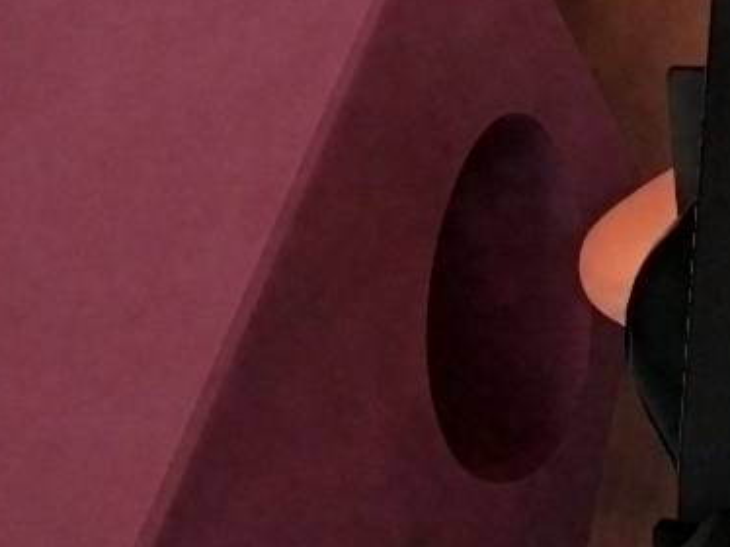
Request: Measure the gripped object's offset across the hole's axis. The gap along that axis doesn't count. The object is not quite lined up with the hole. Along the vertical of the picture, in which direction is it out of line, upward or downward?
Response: Upward
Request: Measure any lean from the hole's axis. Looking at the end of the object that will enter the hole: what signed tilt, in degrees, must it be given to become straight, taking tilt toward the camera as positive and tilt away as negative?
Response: -15°
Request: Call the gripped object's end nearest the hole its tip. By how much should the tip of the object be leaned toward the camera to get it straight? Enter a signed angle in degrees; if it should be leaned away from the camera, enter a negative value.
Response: -15°
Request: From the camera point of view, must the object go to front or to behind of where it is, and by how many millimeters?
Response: To behind, 1.8 mm
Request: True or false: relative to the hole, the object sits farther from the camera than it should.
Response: False
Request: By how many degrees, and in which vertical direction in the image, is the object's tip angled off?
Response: 5° down
